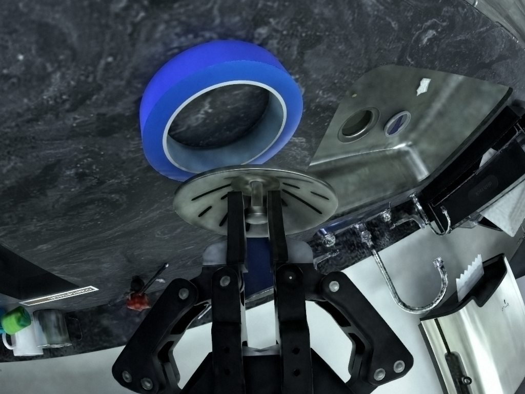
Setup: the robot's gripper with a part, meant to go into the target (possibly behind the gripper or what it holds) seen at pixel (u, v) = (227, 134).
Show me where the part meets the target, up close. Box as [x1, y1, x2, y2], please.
[140, 70, 360, 290]
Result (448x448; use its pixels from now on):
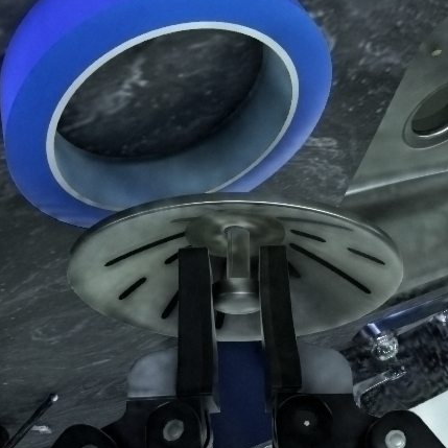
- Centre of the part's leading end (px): (234, 229)
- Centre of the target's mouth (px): (178, 130)
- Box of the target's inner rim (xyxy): [52, 27, 291, 208]
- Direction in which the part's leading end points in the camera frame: [-0.02, -0.90, 0.44]
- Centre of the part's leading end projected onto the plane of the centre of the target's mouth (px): (189, 127)
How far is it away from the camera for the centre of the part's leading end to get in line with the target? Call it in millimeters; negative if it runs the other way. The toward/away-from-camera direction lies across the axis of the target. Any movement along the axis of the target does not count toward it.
-1
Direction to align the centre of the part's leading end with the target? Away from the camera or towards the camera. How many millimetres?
1 mm towards
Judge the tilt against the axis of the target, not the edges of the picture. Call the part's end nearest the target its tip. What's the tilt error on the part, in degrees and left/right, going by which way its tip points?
20.6° right
